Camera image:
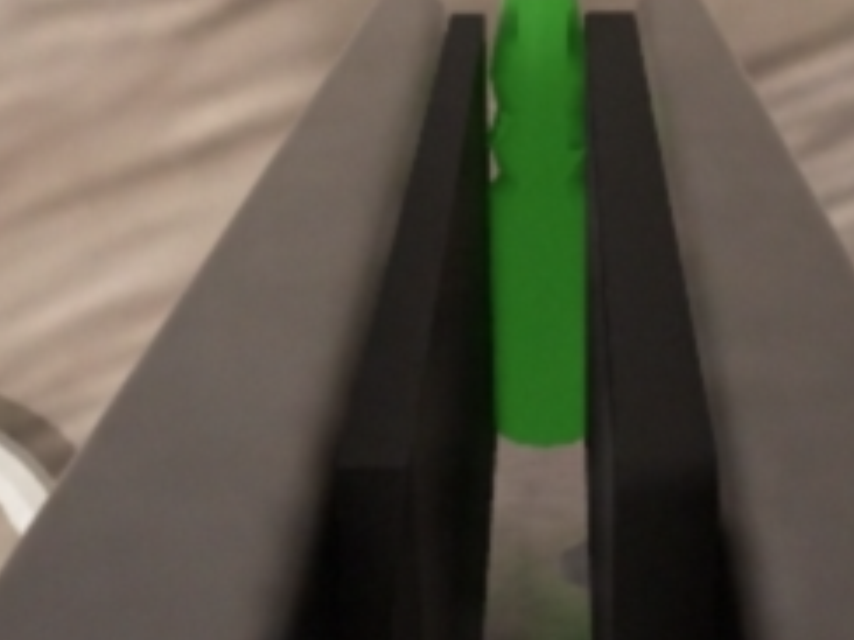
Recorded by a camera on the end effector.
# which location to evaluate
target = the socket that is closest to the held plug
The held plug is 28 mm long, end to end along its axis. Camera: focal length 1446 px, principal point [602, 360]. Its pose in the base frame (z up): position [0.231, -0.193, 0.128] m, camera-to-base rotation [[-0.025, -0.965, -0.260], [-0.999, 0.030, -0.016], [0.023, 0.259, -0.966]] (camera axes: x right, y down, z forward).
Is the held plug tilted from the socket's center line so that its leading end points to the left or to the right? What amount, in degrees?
Left, 4°

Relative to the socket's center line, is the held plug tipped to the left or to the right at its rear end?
Right

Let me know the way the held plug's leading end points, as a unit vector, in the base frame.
[-0.99, 0.02, -0.16]

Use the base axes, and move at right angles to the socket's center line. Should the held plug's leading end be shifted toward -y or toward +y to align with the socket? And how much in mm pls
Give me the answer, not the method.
-y, 4.5 mm

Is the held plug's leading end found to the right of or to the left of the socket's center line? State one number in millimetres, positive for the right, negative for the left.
-4.4

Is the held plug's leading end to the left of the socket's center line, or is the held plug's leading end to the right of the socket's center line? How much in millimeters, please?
Left, 4.4 mm

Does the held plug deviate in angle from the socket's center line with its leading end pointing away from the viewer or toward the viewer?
Away

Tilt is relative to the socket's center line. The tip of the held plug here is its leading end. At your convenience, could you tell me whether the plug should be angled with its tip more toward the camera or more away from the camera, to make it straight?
Toward

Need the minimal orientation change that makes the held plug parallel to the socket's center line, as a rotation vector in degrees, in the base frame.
[-1, 9, 5]

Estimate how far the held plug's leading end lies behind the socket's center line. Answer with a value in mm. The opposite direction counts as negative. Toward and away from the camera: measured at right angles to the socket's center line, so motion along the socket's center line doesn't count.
5.6
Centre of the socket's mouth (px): [627, 560]
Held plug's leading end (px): [545, 424]
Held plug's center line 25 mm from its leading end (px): [539, 38]
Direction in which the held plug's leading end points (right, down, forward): [0.00, 0.91, 0.41]
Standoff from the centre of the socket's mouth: 7.6 mm
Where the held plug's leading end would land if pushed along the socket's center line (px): [556, 533]
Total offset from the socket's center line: 7.1 mm
